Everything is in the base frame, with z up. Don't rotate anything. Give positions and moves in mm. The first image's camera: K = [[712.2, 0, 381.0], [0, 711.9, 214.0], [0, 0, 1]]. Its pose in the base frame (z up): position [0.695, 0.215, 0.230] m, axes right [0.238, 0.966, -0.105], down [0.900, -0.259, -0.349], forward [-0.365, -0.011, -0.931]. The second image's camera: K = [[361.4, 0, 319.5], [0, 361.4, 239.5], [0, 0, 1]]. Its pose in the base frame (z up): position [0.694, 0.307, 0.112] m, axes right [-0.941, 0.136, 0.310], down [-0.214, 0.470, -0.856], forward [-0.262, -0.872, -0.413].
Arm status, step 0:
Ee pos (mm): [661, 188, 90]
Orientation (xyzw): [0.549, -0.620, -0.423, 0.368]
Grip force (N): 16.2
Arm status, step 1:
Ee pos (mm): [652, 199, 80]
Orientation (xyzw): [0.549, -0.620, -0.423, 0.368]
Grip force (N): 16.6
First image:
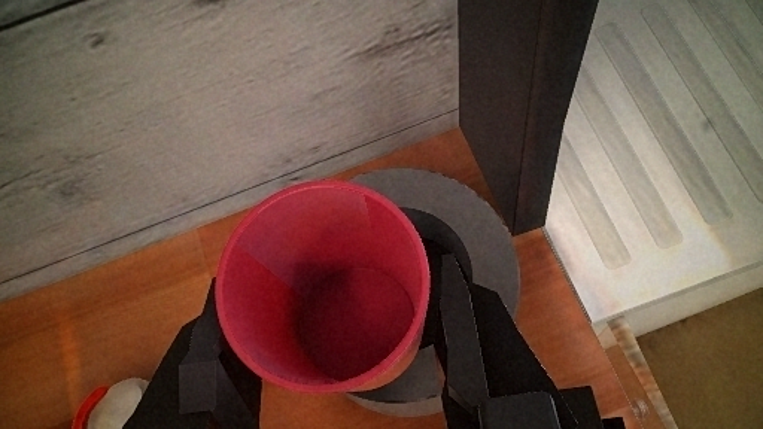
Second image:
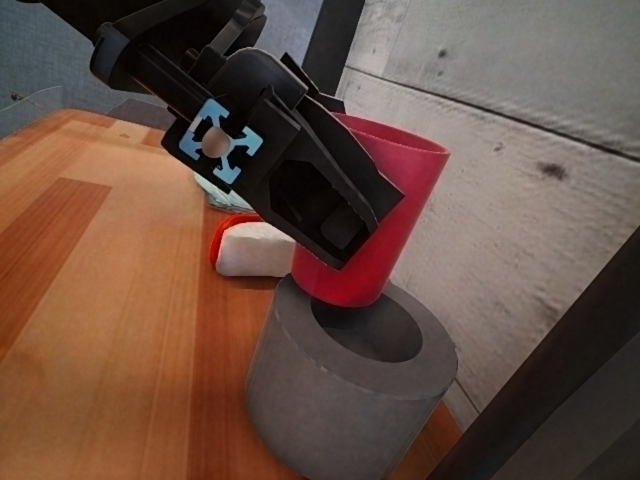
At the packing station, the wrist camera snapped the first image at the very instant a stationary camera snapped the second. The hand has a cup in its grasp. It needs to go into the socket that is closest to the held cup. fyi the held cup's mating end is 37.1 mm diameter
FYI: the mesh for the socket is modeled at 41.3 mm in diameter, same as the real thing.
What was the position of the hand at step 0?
[661, 188, 90]
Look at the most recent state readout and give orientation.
[0.549, -0.620, -0.423, 0.368]
